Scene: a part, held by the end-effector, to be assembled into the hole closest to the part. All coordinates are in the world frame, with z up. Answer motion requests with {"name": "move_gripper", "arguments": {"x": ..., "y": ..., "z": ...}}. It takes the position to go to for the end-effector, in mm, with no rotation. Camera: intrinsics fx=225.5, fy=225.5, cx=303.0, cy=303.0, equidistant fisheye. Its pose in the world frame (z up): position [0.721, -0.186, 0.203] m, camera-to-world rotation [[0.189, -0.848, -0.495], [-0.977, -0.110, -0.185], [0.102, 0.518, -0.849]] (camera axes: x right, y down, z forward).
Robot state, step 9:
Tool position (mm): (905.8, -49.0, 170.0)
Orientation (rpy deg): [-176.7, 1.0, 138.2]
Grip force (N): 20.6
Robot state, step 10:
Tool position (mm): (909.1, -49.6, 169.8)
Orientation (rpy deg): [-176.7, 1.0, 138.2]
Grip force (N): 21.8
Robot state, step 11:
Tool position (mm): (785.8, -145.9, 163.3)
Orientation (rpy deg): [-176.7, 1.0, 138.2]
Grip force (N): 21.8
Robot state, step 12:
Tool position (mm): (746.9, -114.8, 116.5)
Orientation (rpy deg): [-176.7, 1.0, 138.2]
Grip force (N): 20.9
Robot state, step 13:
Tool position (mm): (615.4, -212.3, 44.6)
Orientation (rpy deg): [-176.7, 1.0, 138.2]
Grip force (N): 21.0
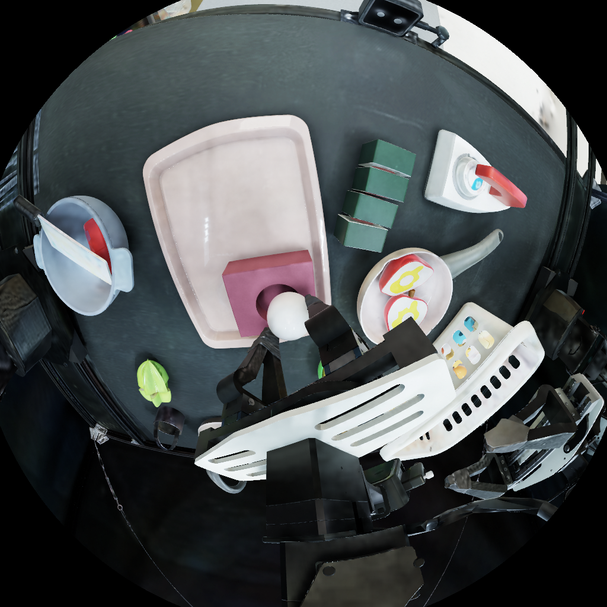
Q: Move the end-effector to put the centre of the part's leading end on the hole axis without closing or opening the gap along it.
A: {"name": "move_gripper", "arguments": {"x": 617.6, "y": -202.2, "z": 44.6}}
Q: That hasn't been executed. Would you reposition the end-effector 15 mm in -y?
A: {"name": "move_gripper", "arguments": {"x": 615.4, "y": -227.3, "z": 44.6}}
